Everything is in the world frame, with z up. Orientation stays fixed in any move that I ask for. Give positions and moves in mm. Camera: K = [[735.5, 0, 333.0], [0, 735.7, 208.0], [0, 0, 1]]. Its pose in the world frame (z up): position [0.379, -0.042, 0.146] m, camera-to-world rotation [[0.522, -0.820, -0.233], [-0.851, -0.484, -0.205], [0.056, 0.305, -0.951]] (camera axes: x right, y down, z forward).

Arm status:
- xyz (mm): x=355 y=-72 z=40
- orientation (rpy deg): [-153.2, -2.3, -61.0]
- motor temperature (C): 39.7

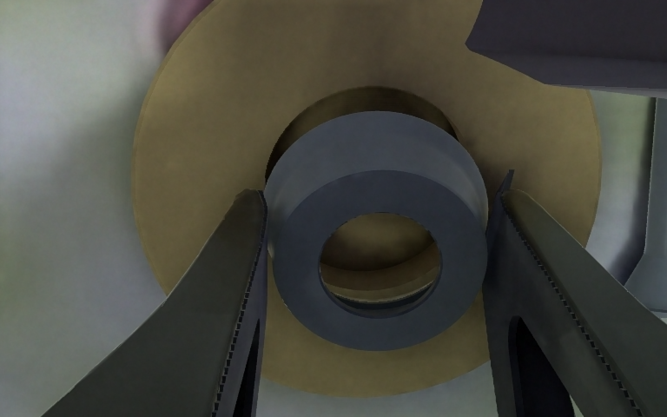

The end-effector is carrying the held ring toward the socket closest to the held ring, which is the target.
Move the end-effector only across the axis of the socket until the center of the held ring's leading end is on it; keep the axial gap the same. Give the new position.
x=356 y=-72 z=40
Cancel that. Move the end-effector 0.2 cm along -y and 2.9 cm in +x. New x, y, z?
x=384 y=-74 z=40
